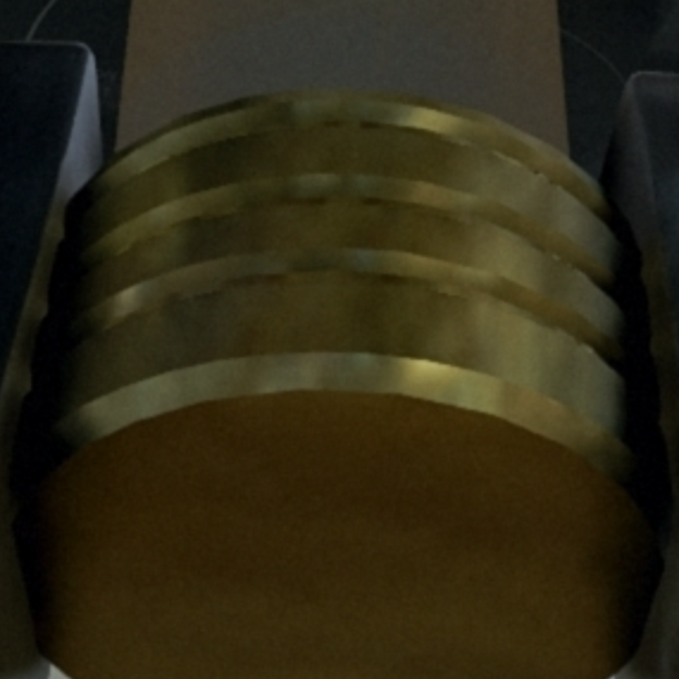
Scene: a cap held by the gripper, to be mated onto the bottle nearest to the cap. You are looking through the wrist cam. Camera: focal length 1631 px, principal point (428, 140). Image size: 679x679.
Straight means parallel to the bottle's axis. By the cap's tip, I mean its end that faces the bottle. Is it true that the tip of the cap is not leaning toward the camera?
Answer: Yes
